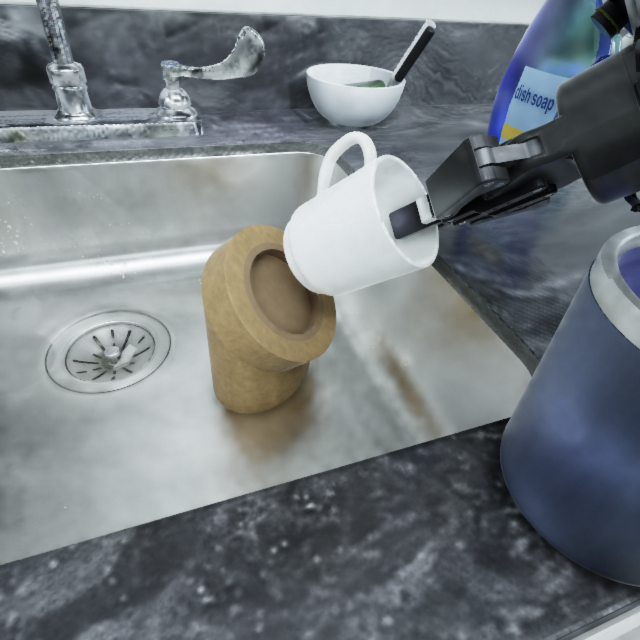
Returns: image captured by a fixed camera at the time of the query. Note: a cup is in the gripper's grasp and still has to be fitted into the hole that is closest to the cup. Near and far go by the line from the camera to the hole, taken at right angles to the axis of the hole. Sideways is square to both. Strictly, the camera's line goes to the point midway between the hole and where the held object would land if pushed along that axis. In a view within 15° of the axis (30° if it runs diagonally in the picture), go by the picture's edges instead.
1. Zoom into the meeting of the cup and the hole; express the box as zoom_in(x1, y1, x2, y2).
zoom_in(190, 110, 460, 380)
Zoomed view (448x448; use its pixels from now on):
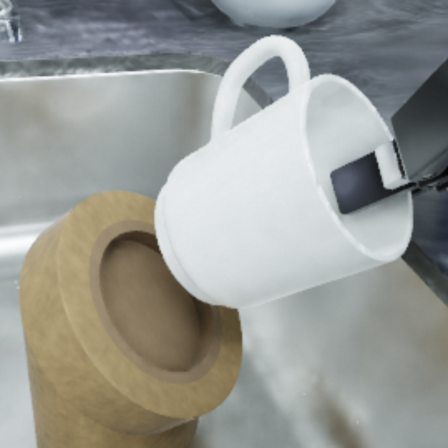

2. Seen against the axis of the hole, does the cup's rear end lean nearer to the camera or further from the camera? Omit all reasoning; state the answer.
Nearer

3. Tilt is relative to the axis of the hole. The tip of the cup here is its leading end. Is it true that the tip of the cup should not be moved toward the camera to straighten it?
No

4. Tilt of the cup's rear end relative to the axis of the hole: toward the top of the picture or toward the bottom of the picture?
Down

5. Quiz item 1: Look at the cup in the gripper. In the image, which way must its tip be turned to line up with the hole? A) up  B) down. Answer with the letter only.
B

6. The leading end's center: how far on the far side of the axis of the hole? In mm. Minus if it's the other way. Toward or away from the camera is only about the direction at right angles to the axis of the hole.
12

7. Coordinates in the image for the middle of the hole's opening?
(160, 300)

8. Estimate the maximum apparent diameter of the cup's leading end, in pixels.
137

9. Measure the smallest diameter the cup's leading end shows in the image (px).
84

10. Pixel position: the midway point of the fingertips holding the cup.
(347, 195)

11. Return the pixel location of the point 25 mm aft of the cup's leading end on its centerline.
(242, 222)

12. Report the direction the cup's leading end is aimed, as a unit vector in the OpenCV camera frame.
[-0.72, 0.24, 0.65]

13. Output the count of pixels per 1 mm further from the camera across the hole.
1.3

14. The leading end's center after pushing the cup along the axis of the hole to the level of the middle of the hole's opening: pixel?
(158, 268)

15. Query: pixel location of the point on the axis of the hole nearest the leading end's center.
(206, 273)
